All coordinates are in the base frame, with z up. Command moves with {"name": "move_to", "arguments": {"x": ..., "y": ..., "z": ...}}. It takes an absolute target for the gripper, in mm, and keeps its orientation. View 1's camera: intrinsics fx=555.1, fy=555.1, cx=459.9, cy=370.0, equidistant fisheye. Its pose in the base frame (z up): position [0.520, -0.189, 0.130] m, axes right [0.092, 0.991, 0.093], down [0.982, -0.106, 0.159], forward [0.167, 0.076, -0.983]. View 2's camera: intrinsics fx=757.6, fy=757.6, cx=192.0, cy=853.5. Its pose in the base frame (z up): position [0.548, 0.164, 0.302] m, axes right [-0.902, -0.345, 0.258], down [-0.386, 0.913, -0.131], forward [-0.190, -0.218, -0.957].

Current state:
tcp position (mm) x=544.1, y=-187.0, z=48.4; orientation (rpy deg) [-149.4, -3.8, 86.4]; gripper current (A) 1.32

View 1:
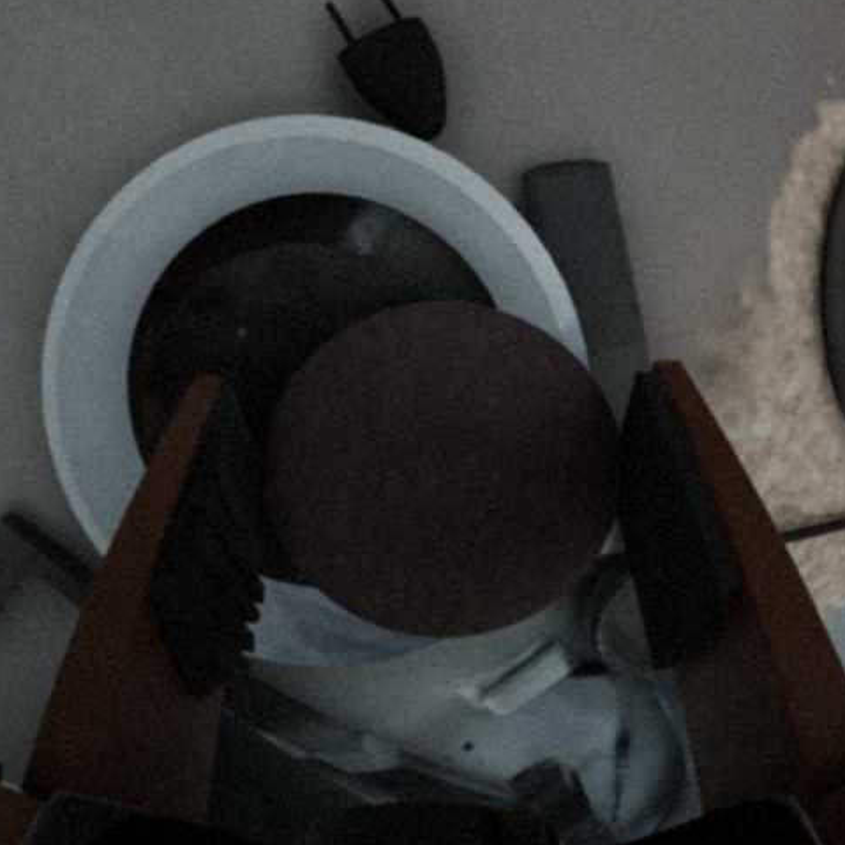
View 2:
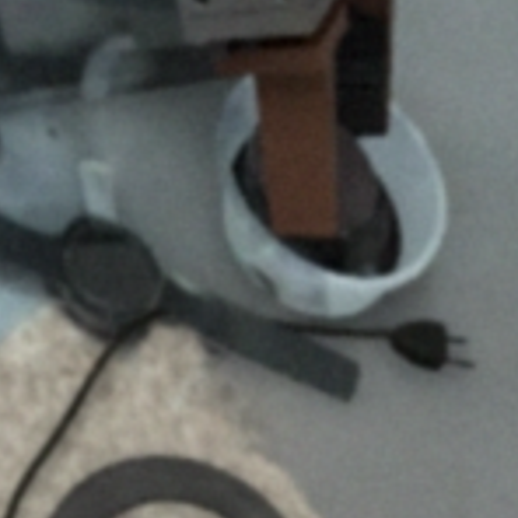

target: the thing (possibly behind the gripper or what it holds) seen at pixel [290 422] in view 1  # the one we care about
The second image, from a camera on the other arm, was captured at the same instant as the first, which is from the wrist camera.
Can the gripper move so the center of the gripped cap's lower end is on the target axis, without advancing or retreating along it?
{"name": "move_to", "arguments": {"x": 534.7, "y": -213.5, "z": 48.4}}
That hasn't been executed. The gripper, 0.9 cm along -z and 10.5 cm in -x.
{"name": "move_to", "arguments": {"x": 439.1, "y": -187.0, "z": 39.4}}
